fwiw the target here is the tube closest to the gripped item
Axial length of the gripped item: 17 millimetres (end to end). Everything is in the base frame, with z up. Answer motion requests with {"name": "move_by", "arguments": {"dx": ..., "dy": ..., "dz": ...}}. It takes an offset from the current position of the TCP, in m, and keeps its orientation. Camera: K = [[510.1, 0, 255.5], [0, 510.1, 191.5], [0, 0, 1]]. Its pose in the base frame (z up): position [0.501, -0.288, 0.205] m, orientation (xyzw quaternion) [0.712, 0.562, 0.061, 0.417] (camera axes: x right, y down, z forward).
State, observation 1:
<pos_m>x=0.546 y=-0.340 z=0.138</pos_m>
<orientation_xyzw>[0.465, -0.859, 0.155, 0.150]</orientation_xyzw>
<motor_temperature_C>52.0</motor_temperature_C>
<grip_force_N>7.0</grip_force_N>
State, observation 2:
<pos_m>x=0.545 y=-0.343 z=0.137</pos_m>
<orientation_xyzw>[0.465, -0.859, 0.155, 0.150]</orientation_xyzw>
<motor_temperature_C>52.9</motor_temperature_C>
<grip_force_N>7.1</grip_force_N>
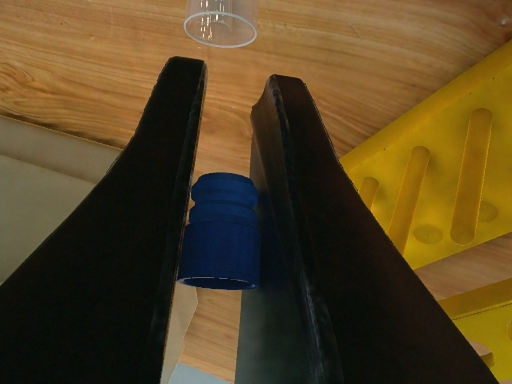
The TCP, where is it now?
x=0.545 y=-0.343 z=0.137
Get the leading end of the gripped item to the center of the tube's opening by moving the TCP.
{"name": "move_by", "arguments": {"dx": -0.019, "dy": 0.000, "dz": -0.016}}
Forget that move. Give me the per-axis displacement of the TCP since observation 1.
x=-0.001 y=-0.003 z=-0.001
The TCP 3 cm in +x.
{"name": "move_by", "arguments": {"dx": 0.030, "dy": 0.000, "dz": 0.000}}
